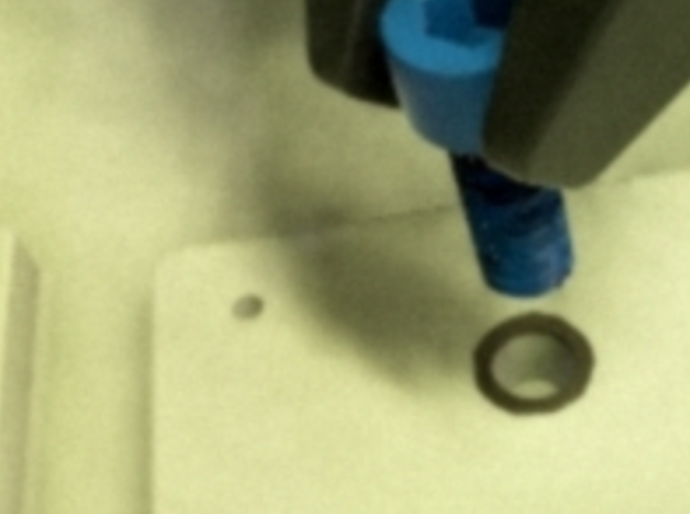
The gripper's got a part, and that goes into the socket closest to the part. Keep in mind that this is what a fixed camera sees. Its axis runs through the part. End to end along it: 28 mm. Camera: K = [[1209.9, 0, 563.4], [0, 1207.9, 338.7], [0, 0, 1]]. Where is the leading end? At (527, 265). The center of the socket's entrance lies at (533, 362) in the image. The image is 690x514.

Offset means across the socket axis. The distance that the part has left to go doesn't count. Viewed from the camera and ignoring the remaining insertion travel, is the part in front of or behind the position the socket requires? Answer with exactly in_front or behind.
in_front
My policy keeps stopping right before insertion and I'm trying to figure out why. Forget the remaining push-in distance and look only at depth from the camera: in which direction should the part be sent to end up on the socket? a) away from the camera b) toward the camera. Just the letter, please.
a
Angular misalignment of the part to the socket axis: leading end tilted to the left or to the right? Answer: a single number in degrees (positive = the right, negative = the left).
6
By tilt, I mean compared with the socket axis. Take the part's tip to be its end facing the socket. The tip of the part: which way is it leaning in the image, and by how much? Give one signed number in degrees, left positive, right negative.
-6°
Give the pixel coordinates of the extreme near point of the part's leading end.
(529, 302)
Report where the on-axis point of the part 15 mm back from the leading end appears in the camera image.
(500, 144)
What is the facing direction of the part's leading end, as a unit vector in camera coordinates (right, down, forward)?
[0.12, 0.58, 0.80]
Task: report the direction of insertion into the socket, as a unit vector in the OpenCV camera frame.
[0.01, 0.59, 0.81]
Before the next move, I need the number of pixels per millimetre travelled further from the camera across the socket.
7.9
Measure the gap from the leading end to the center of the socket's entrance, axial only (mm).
20.6
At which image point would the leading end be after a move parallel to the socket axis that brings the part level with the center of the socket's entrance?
(535, 393)
